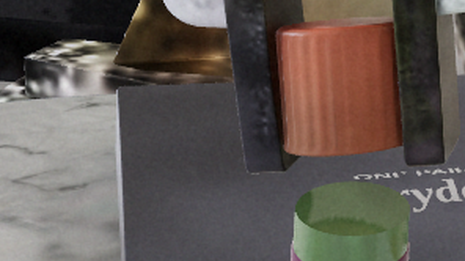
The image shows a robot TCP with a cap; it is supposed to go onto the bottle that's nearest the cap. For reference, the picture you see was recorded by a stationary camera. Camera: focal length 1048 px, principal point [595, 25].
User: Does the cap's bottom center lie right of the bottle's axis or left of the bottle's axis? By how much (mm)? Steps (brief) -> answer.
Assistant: Bottom at [352, 142], bottle at [353, 207]
Gap along the axis ≈ 12.3 mm
Pushed straight on, it lands at [349, 203]
Its miss has a component of 4.4 px left
Scale that way ≈ 5.58 px/mm
Offset = 4.4 / 5.58 = 0.8 mm
=> left, 0.8 mm
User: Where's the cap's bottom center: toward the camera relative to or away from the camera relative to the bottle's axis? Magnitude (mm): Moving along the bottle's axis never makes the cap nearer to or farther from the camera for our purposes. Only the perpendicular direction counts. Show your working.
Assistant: Bottom at [352, 142], bottle at [353, 207]
Gap along the axis ≈ 12.3 mm
Pushed straight on, it lands at [349, 203]
Its miss has a component of 3.5 px away from the camera
Scale that way ≈ 2.63 px/mm
Offset = 3.5 / 2.63 = 1.3 mm
=> away, 1.3 mm
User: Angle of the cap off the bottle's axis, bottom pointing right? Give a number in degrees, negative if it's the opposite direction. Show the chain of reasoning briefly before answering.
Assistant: Bottom at [352, 142]
20 mm back along its center line: [344, 32]
If it were straight, that would be at [358, 38]
The difference has a component of 14.3 px left
At about 5.8 px/mm, that's 14.3 / 5.8 = 2.5 mm
Its back end leans asin(2.5 / 20) = 7° that way, so its bottom points right
=> +7
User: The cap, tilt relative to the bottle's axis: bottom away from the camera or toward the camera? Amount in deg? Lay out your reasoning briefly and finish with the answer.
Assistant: If it were straight, the cap would be seen about 65° from end-on
It's seen about 80° from end-on
Its back end leans 80 - 65 = 15° away from the camera, so its bottom points toward the camera
=> toward, 15°
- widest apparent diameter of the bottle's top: 116 px
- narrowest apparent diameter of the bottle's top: 55 px
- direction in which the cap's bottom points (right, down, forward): [0.05, 1.00, 0.09]
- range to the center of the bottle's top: 20.0 cm
